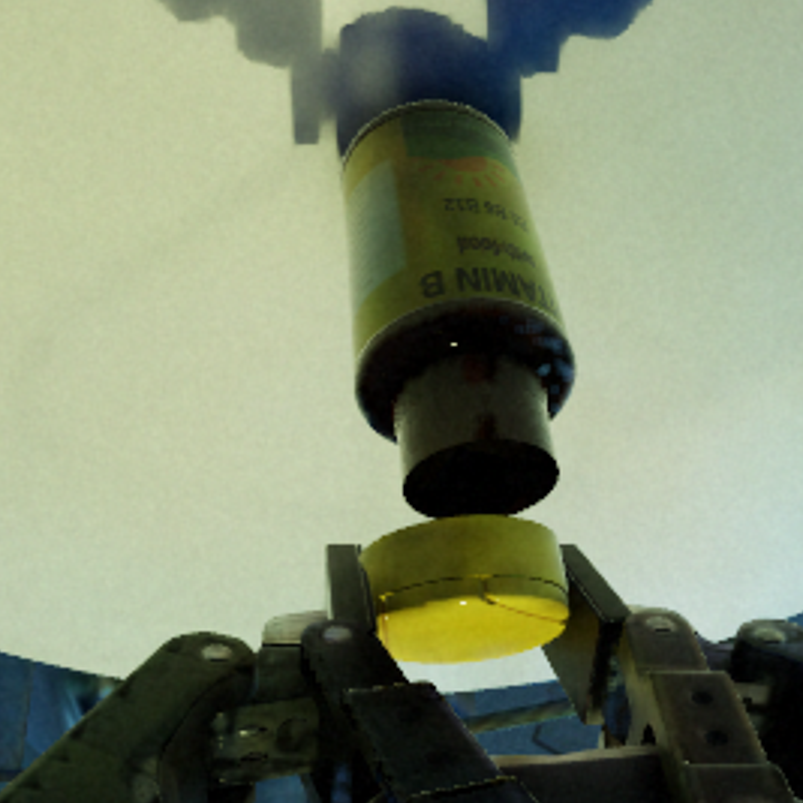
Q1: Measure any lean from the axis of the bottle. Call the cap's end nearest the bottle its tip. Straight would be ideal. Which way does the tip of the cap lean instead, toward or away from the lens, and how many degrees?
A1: Toward the lens, 5°

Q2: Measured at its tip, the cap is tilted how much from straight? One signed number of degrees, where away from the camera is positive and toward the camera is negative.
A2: -5°

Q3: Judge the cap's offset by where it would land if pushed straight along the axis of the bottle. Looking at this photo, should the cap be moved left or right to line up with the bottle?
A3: It should be moved right.

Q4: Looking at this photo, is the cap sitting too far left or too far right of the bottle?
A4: It's sitting too far left.

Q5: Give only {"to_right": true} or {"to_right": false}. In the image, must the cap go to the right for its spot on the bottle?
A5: {"to_right": true}
